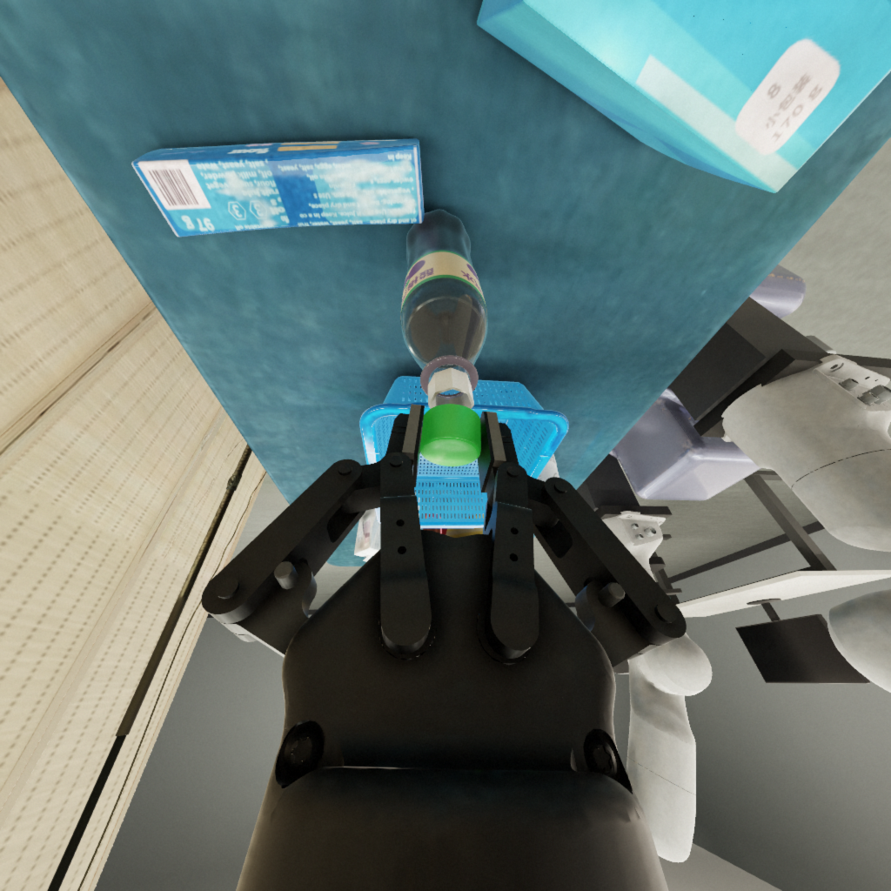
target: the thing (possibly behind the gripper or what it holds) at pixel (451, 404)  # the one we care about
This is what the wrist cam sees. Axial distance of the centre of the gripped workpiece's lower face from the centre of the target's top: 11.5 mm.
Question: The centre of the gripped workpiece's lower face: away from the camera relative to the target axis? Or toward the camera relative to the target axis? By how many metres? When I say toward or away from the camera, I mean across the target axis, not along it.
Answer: 0.0017 m away
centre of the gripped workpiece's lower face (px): (451, 422)
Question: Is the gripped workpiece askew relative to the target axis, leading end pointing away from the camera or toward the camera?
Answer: toward
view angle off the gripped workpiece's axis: 54°
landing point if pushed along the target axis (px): (450, 407)
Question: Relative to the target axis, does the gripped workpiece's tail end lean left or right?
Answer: left
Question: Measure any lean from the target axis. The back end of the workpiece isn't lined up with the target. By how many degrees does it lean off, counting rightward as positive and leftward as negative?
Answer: -6°
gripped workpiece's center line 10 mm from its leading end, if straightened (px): (452, 437)
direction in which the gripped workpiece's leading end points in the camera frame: [0.05, -0.85, 0.52]
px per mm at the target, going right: 1.8
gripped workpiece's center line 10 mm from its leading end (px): (450, 438)
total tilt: 9°
